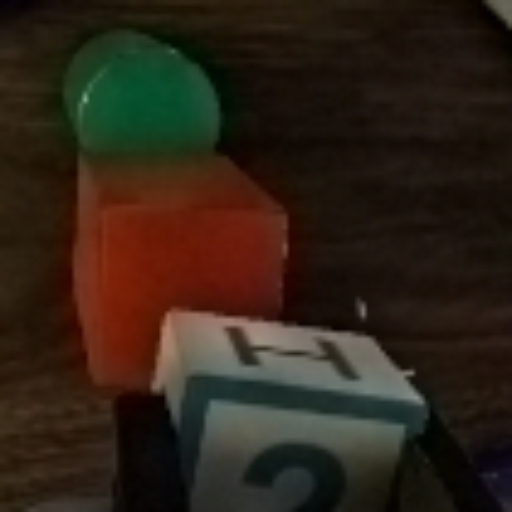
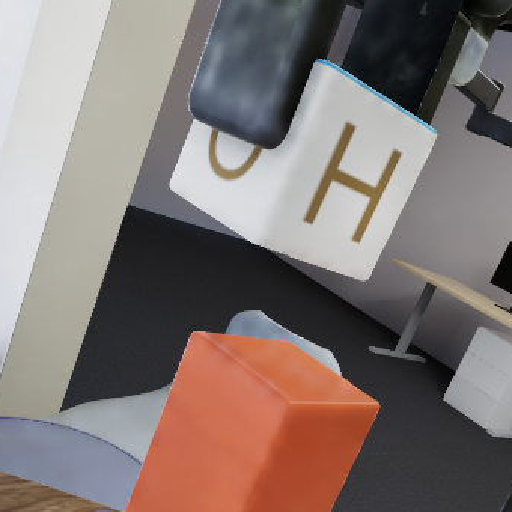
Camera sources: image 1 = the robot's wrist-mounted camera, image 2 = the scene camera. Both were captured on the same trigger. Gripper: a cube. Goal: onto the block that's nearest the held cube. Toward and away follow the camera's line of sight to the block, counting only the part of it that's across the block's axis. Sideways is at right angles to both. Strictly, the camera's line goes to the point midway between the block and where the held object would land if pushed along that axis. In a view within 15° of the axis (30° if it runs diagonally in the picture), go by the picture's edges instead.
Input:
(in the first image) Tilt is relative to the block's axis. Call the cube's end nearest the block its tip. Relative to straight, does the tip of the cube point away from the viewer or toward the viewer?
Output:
away
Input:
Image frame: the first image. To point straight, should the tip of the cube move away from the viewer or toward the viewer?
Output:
toward
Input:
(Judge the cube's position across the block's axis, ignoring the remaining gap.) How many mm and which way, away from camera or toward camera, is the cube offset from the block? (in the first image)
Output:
13.7 mm away from the camera.
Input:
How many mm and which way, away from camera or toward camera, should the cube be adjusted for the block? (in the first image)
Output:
13.7 mm toward the camera.
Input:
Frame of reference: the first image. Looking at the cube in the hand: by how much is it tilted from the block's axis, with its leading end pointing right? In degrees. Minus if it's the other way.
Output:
1
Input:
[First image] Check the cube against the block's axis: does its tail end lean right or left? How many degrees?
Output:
Left, 1 degree
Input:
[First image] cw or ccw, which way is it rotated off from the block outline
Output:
cw
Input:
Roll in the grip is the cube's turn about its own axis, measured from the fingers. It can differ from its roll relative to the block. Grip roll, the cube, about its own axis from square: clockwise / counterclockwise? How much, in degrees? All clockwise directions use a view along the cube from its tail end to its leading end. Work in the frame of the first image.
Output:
Clockwise, 6 degrees
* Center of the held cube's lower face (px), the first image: (251, 421)
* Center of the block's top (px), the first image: (190, 300)
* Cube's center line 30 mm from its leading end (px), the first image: (287, 505)
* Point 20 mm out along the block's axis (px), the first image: (210, 337)
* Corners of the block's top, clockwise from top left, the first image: (100, 203), (291, 211), (274, 392), (91, 387)
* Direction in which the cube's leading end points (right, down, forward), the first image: [-0.02, -0.28, 0.96]
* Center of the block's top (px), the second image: (289, 367)
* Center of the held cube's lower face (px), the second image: (268, 236)
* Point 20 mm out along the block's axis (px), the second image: (328, 274)
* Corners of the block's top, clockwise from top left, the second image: (189, 327), (289, 339), (384, 404), (289, 402)
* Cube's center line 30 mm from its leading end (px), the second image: (334, 82)
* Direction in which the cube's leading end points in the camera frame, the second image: [-0.42, 0.86, 0.28]
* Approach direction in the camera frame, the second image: [-0.39, 0.87, 0.30]
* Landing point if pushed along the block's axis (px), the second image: (228, 337)
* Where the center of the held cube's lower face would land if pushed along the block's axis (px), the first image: (227, 373)
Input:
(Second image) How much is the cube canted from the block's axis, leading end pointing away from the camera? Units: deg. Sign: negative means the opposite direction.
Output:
-1
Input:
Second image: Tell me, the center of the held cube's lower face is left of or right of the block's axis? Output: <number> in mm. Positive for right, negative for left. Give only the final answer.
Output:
-13.5
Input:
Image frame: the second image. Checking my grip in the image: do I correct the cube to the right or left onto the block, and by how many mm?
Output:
Right, 13.5 mm
